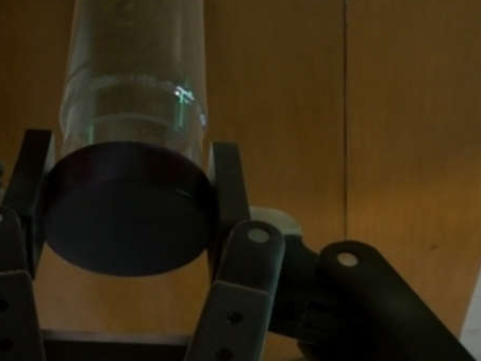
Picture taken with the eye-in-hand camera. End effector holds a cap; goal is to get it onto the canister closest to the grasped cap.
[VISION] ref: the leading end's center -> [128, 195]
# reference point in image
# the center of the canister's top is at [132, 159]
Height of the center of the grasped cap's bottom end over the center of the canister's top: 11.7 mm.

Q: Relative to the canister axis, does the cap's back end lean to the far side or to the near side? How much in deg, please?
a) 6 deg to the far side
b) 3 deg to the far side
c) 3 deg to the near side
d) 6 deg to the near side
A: c
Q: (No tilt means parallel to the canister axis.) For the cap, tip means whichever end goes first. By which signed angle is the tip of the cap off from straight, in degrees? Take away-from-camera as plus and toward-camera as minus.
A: +3°
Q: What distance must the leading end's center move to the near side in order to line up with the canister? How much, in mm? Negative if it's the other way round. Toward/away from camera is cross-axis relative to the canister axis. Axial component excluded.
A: 0.6
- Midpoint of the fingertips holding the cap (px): [131, 163]
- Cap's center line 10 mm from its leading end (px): [127, 227]
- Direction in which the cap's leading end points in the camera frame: [0.00, -0.77, 0.63]
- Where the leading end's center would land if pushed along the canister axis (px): [130, 160]
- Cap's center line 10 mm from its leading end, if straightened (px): [127, 228]
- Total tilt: 3 deg
